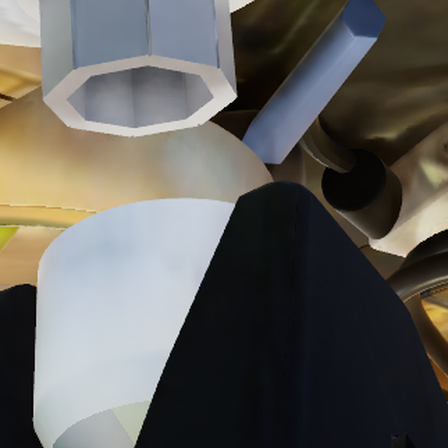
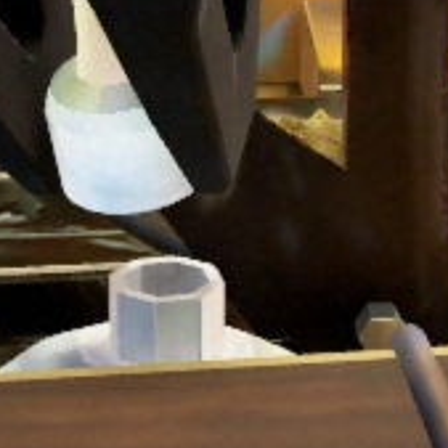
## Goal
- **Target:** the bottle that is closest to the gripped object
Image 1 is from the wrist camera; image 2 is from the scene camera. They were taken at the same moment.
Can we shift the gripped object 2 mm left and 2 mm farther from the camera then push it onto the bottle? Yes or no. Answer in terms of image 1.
No. Swing the gripped object's rear end 15° farther from the camera, pivoting on its leading end. Then make that move, and slide it straight on.
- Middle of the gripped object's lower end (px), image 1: [176, 276]
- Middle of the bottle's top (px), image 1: [140, 98]
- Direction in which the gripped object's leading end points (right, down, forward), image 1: [-0.03, -0.84, 0.54]
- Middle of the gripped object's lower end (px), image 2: [139, 169]
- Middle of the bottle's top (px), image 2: [166, 278]
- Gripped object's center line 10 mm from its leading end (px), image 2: [121, 88]
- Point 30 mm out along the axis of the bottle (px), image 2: [165, 10]
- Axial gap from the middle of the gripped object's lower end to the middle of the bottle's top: 13 mm
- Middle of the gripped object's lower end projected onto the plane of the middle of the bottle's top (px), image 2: [140, 280]
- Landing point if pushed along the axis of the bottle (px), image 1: [163, 81]

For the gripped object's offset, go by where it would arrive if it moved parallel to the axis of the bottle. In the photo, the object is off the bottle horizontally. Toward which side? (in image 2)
The left side

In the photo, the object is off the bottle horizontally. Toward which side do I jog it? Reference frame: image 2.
The right side
